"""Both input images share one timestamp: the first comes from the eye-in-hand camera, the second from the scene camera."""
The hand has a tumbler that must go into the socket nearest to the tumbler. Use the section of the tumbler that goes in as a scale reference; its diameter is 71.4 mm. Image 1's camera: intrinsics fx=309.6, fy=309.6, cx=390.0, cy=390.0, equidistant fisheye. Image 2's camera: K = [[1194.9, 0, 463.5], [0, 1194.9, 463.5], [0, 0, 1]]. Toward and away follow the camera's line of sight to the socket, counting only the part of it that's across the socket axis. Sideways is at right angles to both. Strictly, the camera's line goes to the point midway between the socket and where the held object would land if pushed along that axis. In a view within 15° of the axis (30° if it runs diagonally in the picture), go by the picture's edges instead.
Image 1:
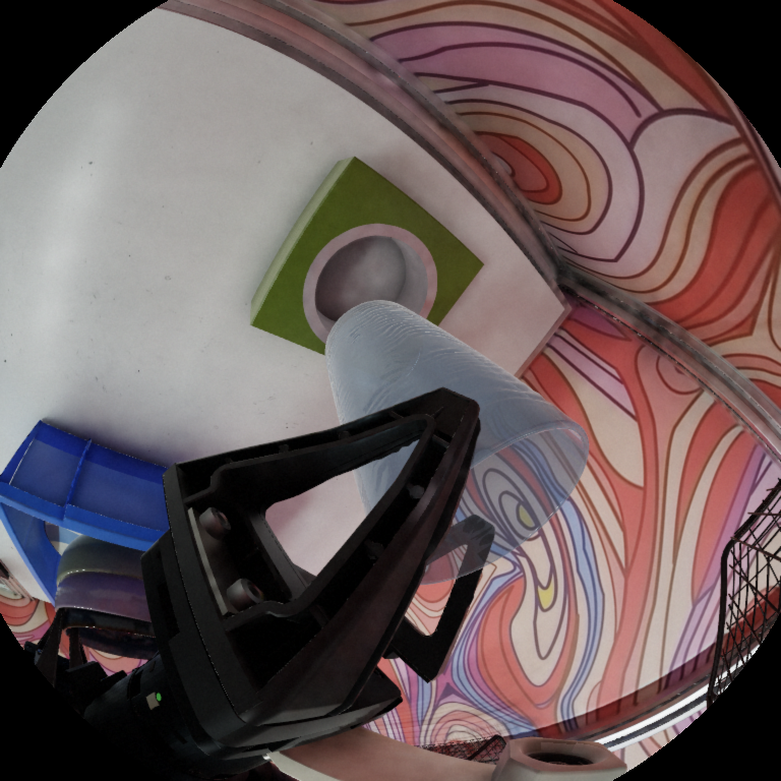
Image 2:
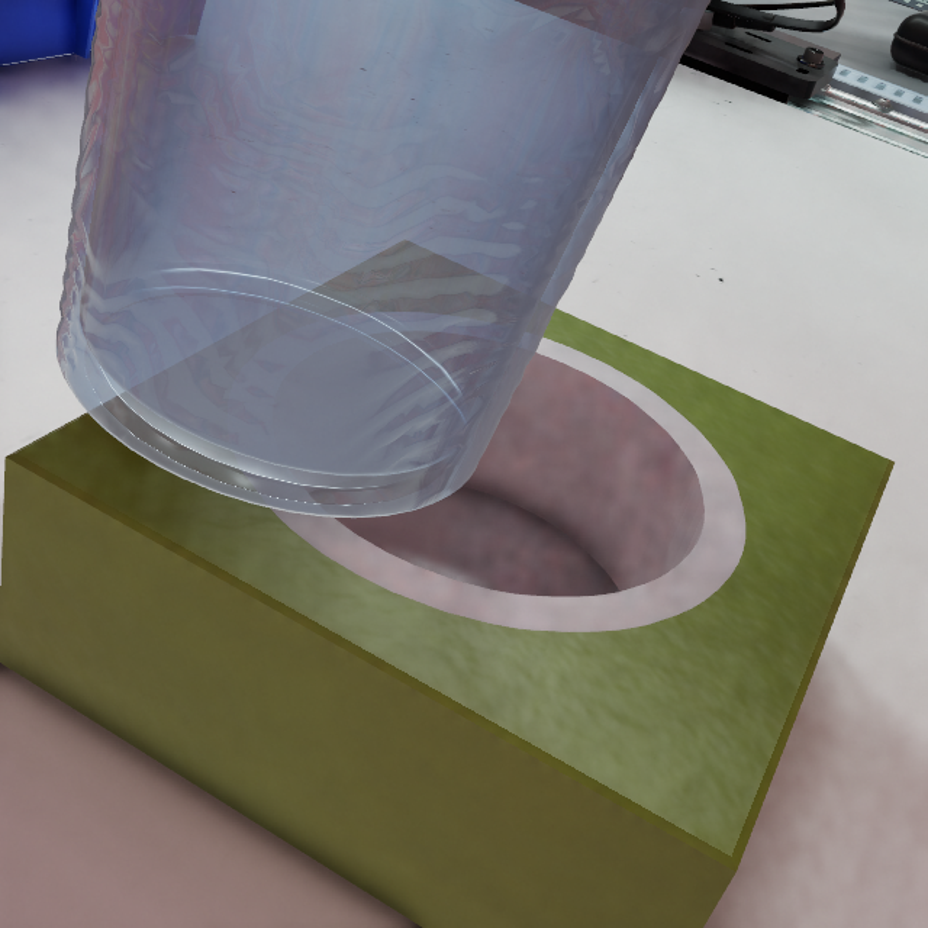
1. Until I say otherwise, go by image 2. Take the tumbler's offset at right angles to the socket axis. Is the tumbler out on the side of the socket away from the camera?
No

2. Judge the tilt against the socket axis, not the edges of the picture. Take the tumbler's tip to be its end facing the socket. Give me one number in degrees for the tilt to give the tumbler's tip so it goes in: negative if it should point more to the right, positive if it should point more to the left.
-5°

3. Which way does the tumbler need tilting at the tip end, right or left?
Right

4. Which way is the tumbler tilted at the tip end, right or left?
Left

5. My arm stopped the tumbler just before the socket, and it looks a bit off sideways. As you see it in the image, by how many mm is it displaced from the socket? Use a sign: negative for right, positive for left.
+36.1 mm

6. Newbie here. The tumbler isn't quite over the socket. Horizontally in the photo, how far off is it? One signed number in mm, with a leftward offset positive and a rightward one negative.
+36.1 mm

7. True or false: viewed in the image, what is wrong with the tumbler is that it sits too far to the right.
False

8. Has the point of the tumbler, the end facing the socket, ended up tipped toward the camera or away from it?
Toward the camera
